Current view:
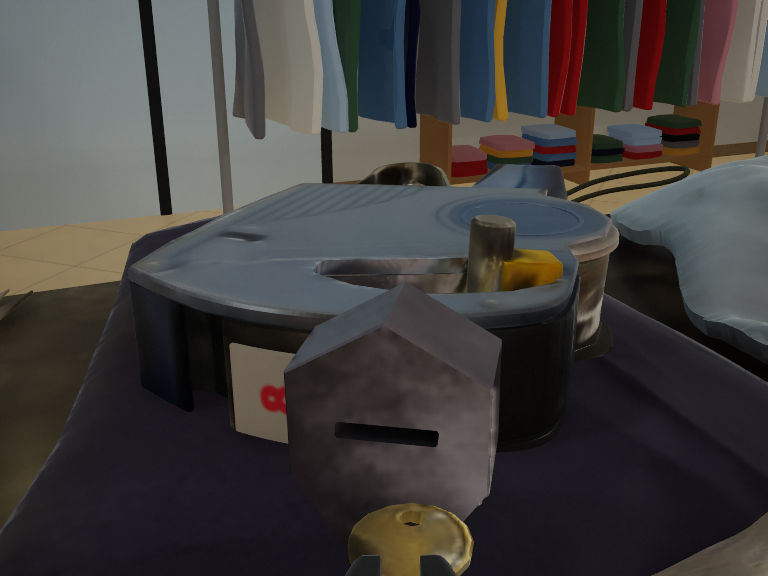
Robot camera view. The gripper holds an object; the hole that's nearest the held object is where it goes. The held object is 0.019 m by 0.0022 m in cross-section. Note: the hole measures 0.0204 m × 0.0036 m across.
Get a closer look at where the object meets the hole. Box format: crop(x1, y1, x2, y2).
crop(250, 276, 550, 576)
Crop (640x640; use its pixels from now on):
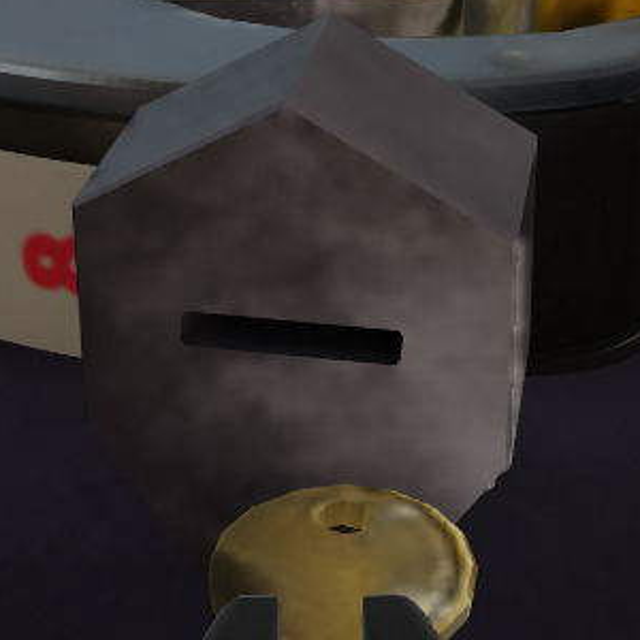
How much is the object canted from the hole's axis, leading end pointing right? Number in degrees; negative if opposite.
-9
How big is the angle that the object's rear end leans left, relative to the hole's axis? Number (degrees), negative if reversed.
-9
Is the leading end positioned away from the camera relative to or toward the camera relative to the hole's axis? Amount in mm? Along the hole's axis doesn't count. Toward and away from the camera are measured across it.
4.5 mm toward
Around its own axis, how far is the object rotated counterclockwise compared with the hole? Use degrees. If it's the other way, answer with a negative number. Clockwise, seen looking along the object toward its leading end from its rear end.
1
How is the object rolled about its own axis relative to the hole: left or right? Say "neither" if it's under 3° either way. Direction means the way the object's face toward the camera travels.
neither
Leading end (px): (340, 493)
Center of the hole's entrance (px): (289, 338)
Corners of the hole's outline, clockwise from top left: (178, 310), (403, 331), (403, 366), (180, 344)
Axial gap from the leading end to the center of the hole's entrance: 24.5 mm
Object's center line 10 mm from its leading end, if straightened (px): (315, 577)
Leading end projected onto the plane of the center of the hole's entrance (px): (390, 328)
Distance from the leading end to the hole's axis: 9.3 mm
